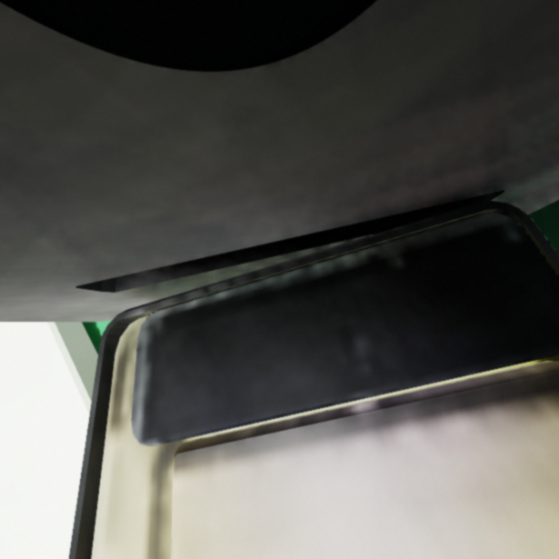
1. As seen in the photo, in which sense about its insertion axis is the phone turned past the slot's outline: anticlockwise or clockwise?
anticlockwise

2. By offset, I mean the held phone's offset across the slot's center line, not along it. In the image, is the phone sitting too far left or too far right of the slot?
Left

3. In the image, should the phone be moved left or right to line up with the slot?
Right

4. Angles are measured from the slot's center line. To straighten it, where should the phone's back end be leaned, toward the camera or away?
It should be leaned away from the camera.

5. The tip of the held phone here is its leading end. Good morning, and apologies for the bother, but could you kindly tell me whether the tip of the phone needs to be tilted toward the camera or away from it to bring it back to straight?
Toward
